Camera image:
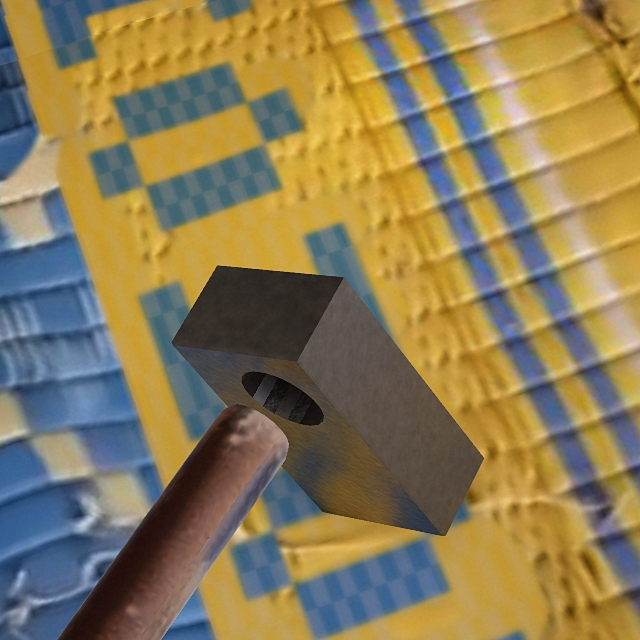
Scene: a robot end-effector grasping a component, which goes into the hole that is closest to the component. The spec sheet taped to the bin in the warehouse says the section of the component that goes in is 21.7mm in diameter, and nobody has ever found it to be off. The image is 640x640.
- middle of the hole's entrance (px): (282, 398)
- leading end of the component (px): (258, 428)
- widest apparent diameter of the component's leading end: 76 px
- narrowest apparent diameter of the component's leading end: 30 px
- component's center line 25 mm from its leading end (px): (208, 499)
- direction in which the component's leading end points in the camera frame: [0.52, -0.73, 0.44]
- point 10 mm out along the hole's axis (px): (266, 428)
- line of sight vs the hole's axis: 68 degrees
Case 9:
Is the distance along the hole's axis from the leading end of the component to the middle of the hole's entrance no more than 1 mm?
no
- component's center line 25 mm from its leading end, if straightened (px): (215, 504)
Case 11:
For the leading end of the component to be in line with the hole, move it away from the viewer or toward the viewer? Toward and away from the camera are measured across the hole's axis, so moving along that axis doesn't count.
away
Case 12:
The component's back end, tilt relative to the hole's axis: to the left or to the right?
left
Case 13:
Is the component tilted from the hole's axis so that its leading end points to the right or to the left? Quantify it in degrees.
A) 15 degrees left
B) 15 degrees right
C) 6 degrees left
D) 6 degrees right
D
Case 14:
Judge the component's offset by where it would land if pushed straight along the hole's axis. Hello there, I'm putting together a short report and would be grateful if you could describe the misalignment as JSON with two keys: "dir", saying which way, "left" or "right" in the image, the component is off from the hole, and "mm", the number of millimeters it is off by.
{"dir": "left", "mm": 2}
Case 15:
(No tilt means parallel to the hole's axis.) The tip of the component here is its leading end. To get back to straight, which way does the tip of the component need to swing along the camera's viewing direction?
Toward the camera
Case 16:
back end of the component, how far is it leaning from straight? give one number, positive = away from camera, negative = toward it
-2°
